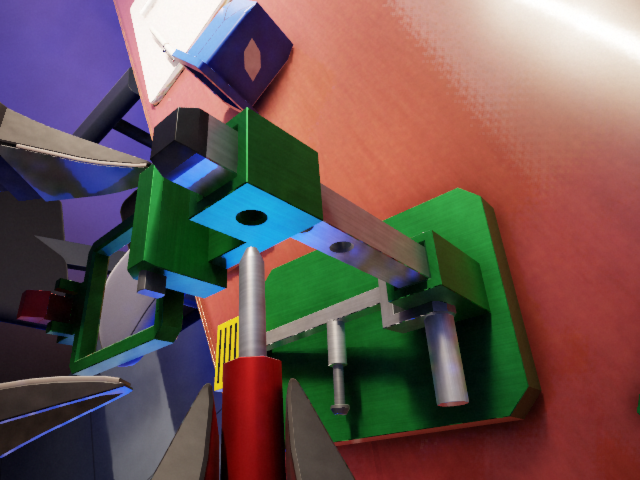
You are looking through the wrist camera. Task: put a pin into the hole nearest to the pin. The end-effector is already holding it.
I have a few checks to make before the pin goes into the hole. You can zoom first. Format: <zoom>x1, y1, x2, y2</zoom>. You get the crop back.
<zoom>120, 150, 420, 450</zoom>
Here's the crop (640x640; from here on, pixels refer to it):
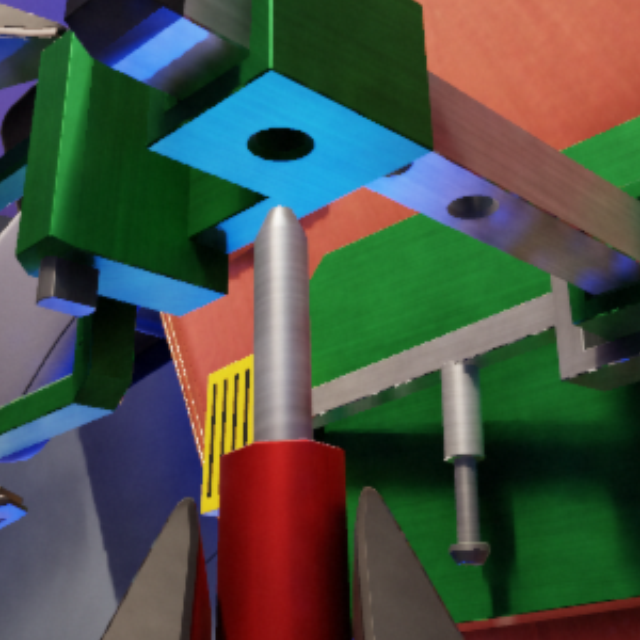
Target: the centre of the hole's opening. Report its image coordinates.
[280, 143]
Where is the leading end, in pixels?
[281, 210]
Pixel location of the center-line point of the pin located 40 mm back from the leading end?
[284, 574]
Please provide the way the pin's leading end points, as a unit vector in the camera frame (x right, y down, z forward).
[-0.08, -0.84, 0.53]
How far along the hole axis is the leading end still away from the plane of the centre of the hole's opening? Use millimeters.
13.3 mm
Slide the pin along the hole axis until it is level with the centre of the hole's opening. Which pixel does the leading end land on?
[280, 111]
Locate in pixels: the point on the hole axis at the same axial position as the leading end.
[281, 238]
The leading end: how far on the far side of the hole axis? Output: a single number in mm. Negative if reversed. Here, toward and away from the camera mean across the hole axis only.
-7.5
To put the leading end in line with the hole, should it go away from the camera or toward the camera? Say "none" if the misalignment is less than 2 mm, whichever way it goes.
Away
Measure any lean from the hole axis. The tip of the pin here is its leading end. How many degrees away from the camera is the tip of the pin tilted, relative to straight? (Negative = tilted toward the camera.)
4.6°
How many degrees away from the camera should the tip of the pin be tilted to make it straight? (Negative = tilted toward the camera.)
-4.6°
